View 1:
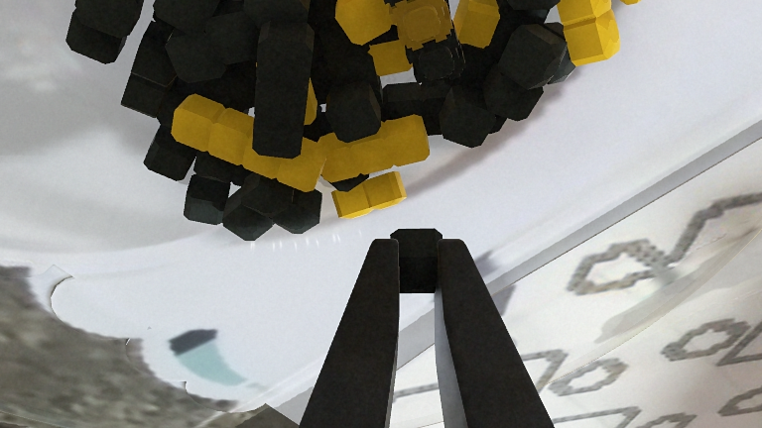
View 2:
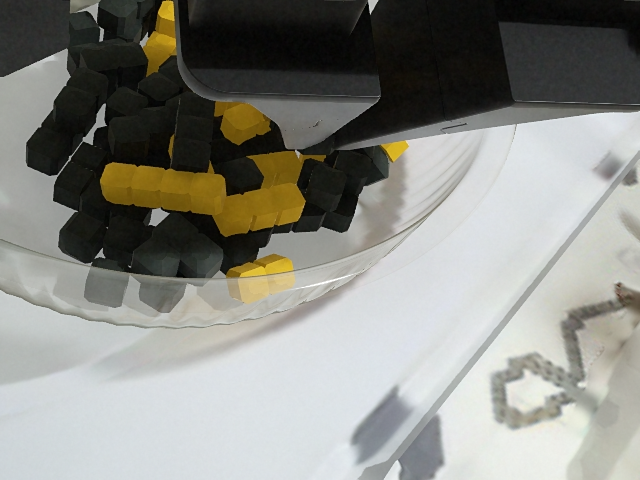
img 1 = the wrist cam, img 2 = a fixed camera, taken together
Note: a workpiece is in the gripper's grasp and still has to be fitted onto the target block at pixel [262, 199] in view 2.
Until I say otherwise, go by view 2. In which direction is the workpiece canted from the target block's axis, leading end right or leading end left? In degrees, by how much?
right, 1 degree
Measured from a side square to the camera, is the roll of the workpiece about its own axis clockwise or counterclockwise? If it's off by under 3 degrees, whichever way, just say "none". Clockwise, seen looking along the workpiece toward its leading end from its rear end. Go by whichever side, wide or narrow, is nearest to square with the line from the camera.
counterclockwise
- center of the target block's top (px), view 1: (372,159)
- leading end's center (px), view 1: (415,247)
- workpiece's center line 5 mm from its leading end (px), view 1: (416,269)
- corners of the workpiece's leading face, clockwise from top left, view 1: (389,228), (442,228), (440,264), (390,265)
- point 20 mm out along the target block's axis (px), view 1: (374,232)
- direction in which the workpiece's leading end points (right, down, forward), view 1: [0.00, -0.67, 0.74]
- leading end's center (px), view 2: (312,140)
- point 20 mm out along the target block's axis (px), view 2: (280,141)
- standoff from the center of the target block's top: 22.1 mm
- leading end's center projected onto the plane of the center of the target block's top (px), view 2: (291,204)
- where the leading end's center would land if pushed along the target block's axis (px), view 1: (408,165)
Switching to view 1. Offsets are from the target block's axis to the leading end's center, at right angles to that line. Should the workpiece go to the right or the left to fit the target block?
It should go to the left.
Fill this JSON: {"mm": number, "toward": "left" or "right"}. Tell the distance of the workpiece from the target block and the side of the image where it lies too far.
{"mm": 6.7, "toward": "right"}
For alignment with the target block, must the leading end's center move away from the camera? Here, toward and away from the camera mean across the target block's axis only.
no
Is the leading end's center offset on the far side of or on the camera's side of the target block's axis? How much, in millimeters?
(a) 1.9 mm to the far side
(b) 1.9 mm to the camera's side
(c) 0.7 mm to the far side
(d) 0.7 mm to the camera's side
a
